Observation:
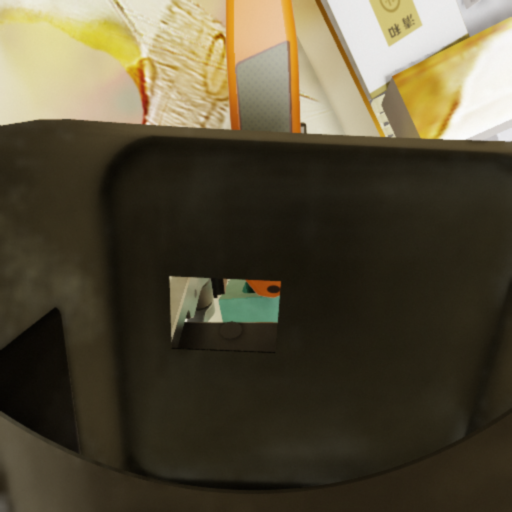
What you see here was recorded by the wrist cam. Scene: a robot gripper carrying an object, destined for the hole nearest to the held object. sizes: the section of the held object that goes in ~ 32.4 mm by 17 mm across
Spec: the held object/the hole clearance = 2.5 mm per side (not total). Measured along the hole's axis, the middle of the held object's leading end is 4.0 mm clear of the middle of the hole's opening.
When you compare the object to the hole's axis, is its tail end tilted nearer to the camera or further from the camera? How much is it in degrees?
Nearer, 11°
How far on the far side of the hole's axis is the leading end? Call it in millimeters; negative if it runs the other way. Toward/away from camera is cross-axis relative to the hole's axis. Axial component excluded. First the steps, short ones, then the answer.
Leading end at [270, 291], hole at [272, 284]
Gap along the axis ≈ 4.0 mm
Pushed straight in, it lands at [271, 297]
Its miss has a component of 13.6 px nearer to the camera
Scale that way ≈ 0.7 px/mm
Offset = 13.6 / 0.7 = 19.4 mm
Answer: -19.4
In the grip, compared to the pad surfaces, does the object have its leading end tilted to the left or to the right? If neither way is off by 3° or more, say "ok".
ok
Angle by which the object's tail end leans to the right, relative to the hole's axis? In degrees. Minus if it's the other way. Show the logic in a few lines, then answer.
Leading end at [270, 291]
50 mm back along its center line: [267, 210]
If it were straight, that would be at [258, 205]
The difference has a component of 8.3 px to the right
At about 1.96 px/mm, that's 8.3 / 1.96 = 4.2 mm
Its tail end leans asin(4.2 / 50) = 5° that way, so its leading end points to the left
Answer: 5
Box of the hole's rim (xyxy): [242, 275, 302, 293]
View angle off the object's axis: 54°
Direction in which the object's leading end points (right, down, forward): [0.06, 0.87, 0.50]
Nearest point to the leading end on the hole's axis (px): [271, 278]
